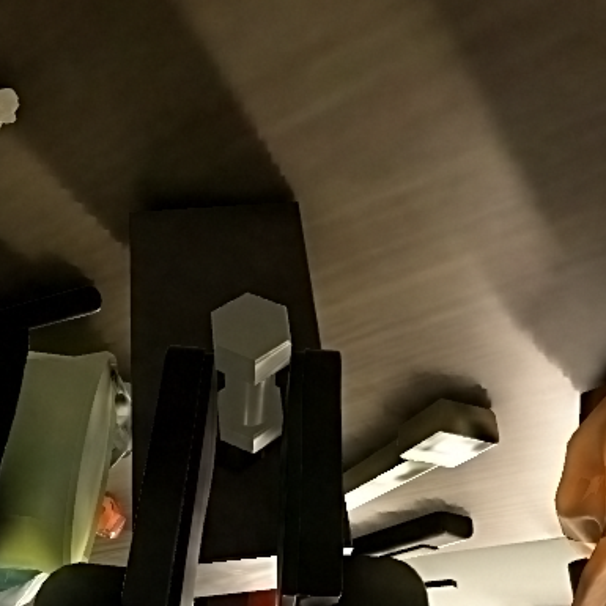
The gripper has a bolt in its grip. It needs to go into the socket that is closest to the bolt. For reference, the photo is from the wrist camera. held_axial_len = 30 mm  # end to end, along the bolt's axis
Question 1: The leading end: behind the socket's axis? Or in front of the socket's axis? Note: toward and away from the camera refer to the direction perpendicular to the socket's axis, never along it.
in front

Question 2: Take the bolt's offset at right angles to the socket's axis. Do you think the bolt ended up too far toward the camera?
Yes

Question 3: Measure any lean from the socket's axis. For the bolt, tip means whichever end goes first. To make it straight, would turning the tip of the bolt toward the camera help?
No

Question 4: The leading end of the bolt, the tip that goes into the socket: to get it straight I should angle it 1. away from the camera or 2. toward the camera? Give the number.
1

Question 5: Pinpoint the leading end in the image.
(249, 422)

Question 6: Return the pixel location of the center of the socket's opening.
(234, 442)

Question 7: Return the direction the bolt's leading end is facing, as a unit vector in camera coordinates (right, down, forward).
[-0.04, 0.54, 0.84]

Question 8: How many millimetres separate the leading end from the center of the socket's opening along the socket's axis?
17.5 mm

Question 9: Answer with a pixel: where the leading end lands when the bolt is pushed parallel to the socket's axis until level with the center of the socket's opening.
(250, 458)
